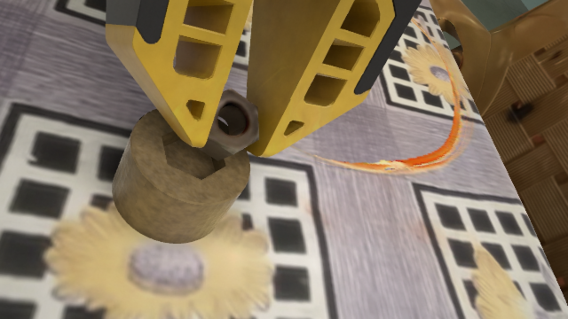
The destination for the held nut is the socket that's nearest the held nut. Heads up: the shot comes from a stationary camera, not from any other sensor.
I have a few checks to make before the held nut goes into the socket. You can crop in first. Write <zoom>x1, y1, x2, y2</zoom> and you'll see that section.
<zoom>110, 30, 280, 200</zoom>
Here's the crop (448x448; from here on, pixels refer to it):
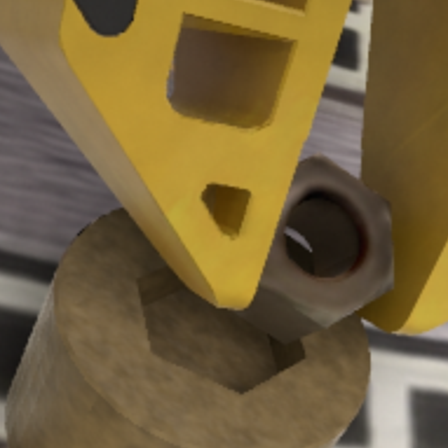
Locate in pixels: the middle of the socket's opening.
(222, 319)
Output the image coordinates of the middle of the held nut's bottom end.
(279, 262)
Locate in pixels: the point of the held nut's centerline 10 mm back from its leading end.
(314, 242)
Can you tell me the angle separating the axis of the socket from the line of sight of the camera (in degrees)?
44°
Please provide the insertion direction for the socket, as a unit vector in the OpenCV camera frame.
[-0.46, 0.60, 0.66]
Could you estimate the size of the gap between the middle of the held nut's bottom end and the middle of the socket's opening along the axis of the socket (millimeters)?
5.1 mm
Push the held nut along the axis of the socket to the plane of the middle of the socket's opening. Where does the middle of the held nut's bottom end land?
(264, 287)
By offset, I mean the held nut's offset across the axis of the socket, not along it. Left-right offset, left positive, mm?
-2.6 mm
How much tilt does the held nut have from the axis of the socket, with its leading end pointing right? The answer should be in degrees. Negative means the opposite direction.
-14
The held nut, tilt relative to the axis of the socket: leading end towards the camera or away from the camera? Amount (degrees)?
away, 23°
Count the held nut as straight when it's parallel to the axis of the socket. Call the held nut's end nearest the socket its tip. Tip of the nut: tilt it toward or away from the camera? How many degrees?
Toward, 23°
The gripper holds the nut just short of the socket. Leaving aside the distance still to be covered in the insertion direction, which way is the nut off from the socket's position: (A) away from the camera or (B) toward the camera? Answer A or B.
A
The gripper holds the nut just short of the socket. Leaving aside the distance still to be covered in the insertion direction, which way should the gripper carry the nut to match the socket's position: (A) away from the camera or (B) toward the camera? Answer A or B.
B
